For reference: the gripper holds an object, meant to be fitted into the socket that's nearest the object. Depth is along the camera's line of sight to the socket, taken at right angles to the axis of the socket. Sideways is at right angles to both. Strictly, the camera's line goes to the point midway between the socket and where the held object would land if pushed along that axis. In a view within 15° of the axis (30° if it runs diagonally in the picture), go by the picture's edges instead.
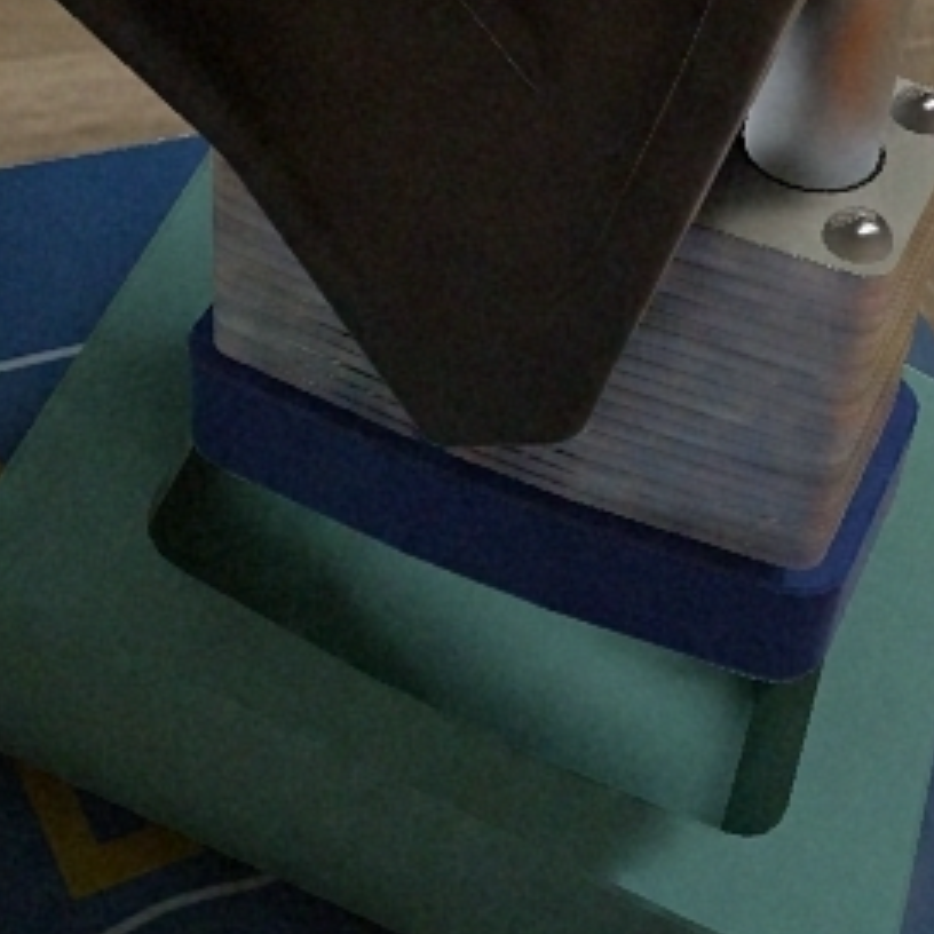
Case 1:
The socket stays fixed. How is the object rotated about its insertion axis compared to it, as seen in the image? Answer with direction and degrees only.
clockwise 8 degrees
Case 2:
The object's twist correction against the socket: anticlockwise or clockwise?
The twist correction is anticlockwise.
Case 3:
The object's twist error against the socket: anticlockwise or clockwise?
The twist error is clockwise.
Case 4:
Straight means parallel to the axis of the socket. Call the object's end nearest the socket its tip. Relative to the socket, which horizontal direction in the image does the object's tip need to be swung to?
Left
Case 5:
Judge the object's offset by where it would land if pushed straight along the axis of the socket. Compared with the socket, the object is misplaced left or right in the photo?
Left
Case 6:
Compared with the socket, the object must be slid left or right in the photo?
Right
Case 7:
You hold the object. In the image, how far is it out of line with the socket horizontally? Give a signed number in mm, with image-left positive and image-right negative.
+2 mm
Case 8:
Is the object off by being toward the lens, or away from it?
Away from the lens, 1 mm.
